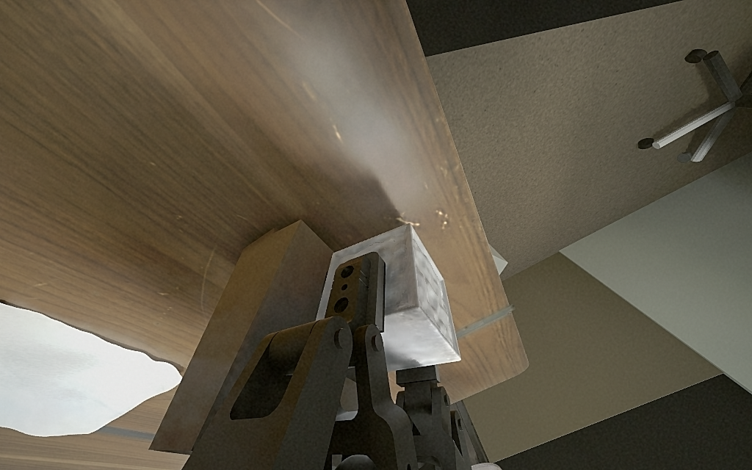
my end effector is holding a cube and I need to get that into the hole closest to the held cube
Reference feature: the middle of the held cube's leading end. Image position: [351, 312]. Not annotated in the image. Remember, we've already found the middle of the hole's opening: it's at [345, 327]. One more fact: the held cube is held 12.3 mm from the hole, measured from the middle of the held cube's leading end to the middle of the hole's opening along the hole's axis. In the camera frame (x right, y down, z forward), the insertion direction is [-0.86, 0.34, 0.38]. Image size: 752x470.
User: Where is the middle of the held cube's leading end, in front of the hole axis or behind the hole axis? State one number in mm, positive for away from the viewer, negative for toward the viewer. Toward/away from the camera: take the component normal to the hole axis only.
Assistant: -8.5
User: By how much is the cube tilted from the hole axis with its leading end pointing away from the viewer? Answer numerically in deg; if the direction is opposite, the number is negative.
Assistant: -1
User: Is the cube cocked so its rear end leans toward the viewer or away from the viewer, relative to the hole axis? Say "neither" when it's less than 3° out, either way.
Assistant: neither
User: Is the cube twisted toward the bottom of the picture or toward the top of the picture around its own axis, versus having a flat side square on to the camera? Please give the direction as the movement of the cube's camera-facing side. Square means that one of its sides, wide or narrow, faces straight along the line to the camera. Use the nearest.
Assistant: Up
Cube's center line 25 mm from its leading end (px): [388, 302]
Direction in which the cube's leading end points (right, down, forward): [-0.86, 0.34, 0.37]
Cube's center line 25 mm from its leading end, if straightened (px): [388, 302]
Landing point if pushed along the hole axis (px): [335, 316]
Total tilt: 1°
